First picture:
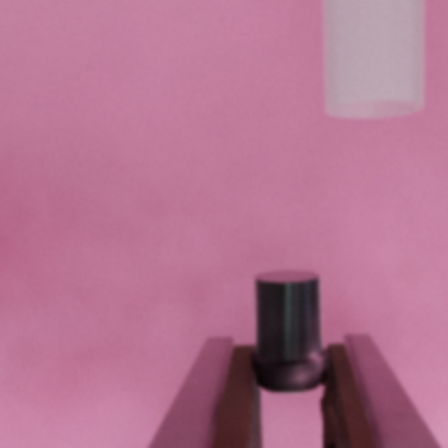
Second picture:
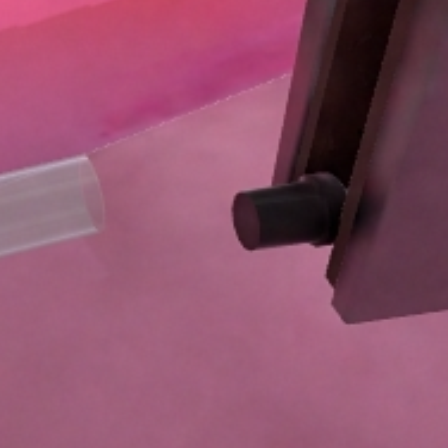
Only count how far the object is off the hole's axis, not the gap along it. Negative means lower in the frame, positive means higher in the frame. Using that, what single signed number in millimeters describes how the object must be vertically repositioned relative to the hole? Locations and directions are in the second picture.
+7.6 mm
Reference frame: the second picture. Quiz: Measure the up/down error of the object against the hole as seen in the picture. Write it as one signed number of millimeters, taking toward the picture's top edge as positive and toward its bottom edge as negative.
-7.6 mm
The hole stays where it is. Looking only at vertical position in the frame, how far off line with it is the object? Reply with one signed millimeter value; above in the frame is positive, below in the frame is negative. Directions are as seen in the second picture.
-7.6 mm
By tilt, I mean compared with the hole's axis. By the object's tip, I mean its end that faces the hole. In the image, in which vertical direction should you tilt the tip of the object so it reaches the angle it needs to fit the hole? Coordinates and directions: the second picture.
Down
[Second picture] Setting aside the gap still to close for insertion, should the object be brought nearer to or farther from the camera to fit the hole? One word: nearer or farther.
farther
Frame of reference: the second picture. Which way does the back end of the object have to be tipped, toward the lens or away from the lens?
Toward the lens
